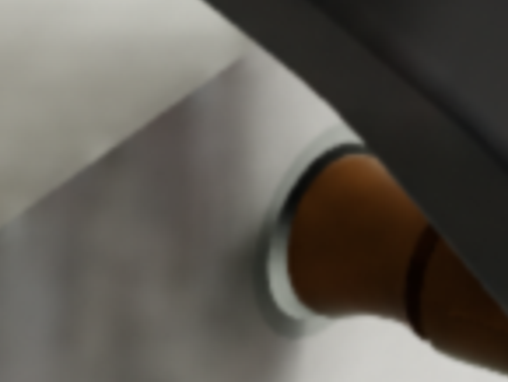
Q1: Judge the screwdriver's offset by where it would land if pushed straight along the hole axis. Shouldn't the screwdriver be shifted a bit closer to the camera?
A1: No
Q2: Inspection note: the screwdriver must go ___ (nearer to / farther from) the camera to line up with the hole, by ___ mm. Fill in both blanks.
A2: Farther from, 5.2 mm
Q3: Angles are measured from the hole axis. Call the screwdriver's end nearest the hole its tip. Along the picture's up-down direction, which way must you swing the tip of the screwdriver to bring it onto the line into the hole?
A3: Upward
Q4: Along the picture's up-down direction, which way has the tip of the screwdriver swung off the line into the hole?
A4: Downward
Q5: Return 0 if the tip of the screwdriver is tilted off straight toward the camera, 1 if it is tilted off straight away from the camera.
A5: 1
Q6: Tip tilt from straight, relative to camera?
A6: 3° away from the camera.
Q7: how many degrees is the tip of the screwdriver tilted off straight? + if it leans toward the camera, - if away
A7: -3°
